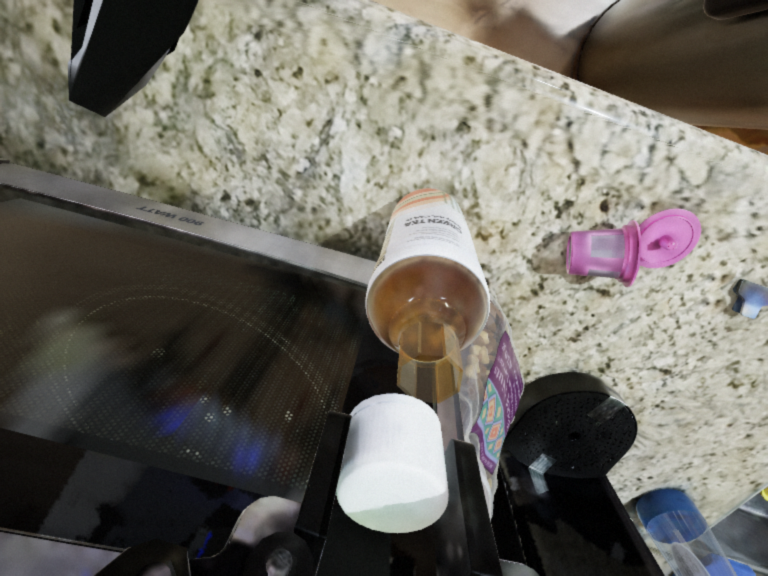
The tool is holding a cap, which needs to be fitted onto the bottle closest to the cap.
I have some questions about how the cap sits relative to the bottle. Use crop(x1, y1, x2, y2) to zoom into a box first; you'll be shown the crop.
crop(270, 310, 520, 560)
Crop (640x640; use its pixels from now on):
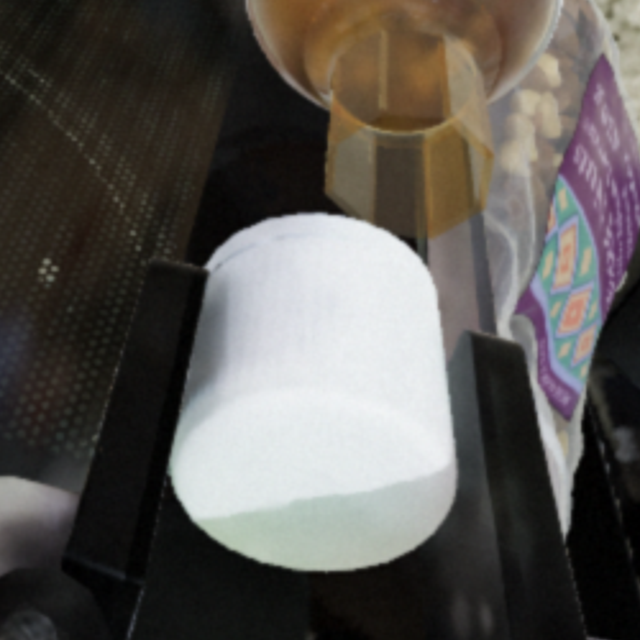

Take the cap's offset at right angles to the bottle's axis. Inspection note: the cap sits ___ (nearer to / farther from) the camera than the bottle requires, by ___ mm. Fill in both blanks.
Farther from, 2.2 mm

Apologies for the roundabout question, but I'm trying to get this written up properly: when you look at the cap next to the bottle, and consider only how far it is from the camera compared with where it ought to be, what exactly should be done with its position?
Move it closer to the camera

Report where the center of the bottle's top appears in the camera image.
[407, 175]

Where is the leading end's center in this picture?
[316, 302]

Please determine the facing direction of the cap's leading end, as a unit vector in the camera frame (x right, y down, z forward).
[0.09, -0.46, 0.89]

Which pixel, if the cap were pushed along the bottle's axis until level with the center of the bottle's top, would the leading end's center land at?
[327, 182]

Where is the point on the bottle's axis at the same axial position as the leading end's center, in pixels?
[410, 296]

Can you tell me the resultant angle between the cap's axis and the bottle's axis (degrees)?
1 degree
